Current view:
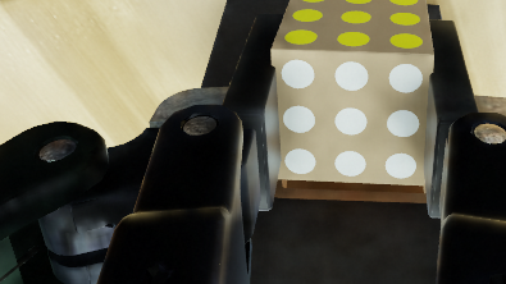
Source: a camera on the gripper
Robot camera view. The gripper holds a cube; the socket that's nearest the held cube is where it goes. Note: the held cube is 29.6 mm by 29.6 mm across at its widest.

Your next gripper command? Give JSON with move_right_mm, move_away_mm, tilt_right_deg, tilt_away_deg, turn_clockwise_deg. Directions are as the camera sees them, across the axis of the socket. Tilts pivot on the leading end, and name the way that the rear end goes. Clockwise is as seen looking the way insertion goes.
{"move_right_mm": 1.4, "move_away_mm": 8.5, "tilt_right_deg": 4, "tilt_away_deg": -10, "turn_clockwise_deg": -4}
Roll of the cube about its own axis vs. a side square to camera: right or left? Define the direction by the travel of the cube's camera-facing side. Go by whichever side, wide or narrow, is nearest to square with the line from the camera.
Left
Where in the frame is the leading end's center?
(354, 139)
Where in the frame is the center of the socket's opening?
(360, 132)
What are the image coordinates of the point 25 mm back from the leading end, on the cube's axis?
(355, 37)
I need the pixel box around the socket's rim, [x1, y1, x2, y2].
[281, 80, 442, 193]
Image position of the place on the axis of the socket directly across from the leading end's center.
(362, 113)
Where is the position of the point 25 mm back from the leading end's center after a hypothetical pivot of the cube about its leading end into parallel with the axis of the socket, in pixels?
(363, 49)
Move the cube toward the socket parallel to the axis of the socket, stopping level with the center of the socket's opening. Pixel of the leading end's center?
(352, 158)
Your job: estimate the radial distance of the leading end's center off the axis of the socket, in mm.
8.7 mm
